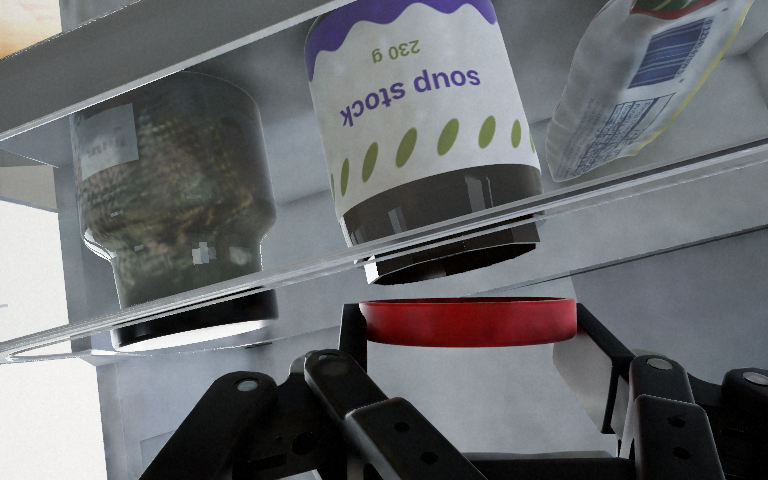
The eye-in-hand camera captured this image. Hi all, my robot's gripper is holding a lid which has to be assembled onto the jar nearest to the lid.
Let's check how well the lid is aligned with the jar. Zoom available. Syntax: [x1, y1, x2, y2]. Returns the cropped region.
[280, 80, 680, 480]
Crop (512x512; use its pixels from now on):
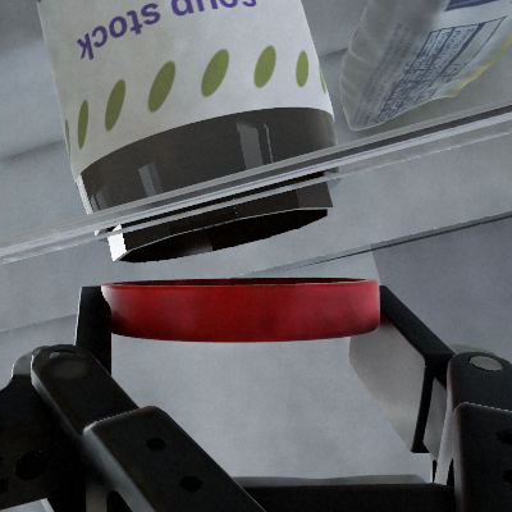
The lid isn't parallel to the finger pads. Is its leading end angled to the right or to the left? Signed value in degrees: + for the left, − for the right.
+1
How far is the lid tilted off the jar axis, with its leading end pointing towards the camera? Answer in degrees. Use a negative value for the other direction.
+4
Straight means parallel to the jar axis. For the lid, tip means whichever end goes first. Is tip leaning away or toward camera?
toward
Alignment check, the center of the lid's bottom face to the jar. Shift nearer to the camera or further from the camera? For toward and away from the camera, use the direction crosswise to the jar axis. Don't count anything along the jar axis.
Further
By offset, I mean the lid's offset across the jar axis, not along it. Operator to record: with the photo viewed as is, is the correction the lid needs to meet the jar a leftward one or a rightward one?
Leftward
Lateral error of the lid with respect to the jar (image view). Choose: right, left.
Right
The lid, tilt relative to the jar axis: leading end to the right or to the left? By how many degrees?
11 degrees right
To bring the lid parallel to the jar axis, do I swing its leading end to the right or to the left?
Left
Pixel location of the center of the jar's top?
[223, 238]
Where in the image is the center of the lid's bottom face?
[235, 281]
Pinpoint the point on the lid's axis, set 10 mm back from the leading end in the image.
[237, 323]
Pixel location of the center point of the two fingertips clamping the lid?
[227, 314]
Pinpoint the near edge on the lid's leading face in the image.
[234, 285]
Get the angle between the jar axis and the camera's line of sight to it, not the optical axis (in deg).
83
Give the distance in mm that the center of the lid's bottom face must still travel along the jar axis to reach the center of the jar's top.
12 mm
